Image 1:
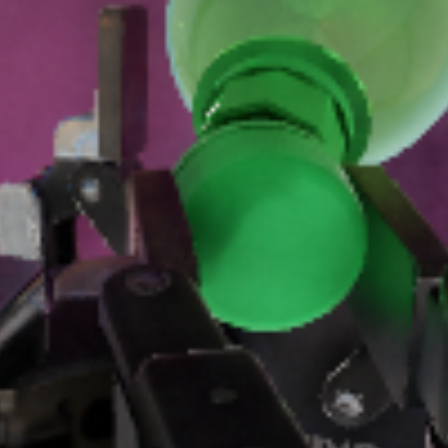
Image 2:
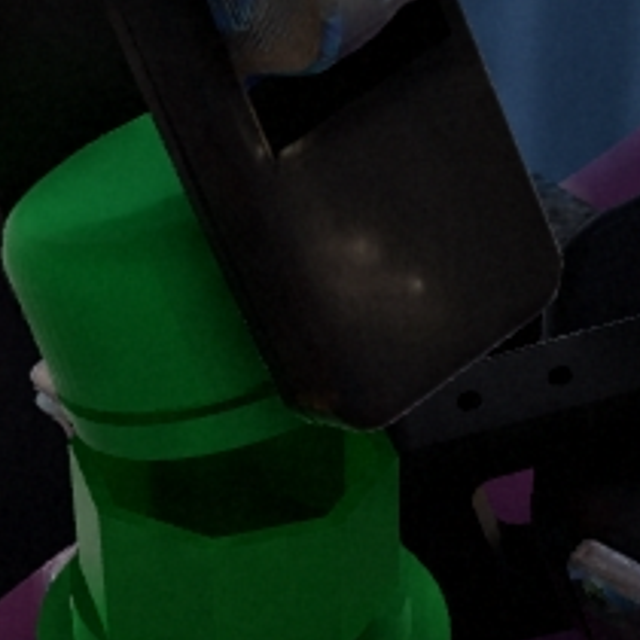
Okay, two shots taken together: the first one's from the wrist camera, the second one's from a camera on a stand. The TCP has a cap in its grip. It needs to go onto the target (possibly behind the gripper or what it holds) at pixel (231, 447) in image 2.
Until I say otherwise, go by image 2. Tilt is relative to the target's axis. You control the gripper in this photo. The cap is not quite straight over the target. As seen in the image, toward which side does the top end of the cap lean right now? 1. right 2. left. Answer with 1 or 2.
2
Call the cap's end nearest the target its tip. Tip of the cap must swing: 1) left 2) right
1
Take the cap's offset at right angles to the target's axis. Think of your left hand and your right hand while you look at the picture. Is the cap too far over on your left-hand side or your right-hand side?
It's too far over on the right-hand side.
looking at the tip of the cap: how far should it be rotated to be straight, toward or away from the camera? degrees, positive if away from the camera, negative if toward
+10°
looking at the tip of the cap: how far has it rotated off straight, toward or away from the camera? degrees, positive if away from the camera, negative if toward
-10°
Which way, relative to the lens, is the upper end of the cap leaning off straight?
Away from the lens
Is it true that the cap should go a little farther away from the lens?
No
